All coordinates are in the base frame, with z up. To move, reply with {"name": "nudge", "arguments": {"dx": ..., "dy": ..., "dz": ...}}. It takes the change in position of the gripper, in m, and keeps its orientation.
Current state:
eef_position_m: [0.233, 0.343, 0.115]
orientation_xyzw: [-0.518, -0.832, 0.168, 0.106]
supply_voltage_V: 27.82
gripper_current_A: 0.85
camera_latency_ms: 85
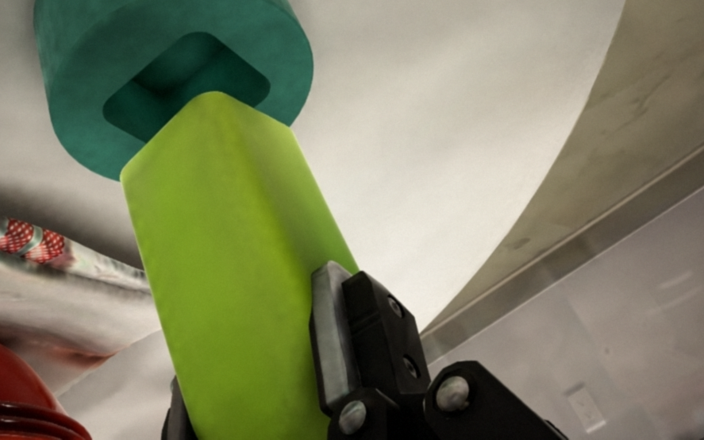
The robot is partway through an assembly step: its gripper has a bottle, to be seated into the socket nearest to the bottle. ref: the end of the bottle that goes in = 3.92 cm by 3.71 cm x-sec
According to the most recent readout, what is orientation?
[-0.518, -0.832, 0.168, 0.106]

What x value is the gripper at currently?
0.233 m

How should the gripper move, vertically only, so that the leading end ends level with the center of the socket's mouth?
{"name": "nudge", "arguments": {"dx": 0.000, "dy": 0.000, "dz": -0.023}}
